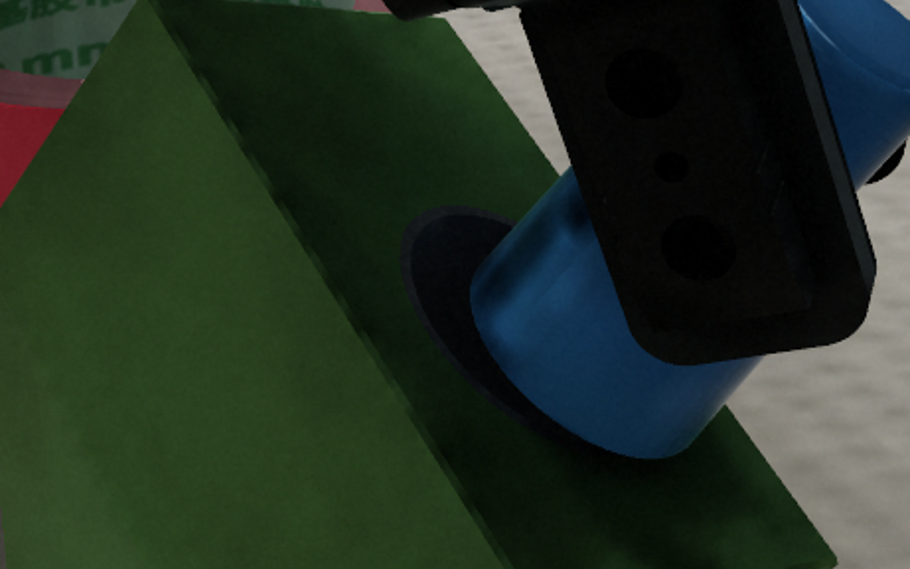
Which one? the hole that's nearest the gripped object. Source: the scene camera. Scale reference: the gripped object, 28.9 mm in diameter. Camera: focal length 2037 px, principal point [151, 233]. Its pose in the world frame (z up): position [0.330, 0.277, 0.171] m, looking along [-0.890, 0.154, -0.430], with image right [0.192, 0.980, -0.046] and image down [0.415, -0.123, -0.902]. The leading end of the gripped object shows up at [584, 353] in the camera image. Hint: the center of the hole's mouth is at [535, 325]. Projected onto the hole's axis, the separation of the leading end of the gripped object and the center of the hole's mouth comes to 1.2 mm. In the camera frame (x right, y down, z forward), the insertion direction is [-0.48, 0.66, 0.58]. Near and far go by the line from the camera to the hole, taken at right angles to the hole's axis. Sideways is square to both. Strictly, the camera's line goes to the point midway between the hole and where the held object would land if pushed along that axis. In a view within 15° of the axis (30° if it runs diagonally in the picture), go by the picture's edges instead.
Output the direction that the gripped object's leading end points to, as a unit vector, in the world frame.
[-0.32, -0.43, -0.84]
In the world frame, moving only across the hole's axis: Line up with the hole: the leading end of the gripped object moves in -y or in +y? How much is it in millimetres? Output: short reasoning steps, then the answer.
Move right ≈ -5.7 mm, along [0.58, 0.59, -0.57]
Move away from the camera ≈ -0.6 mm, along [-0.75, 0.66, -0.07]
y: -5.7 × 0.59 + -0.6 × 0.66 = -3.8 mm
Answer: -y, 3.8 mm
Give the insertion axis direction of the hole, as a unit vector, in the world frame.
[-0.33, -0.47, -0.82]
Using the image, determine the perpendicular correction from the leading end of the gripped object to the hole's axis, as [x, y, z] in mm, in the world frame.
[-2.8, -3.8, 3.3]
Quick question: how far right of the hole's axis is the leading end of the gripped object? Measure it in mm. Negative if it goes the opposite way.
5.7
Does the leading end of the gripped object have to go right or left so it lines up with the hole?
Left
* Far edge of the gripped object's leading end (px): [628, 303]
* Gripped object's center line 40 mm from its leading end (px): [822, 82]
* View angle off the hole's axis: 60 degrees
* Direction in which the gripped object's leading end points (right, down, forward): [-0.45, 0.68, 0.58]
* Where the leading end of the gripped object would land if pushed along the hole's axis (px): [577, 360]
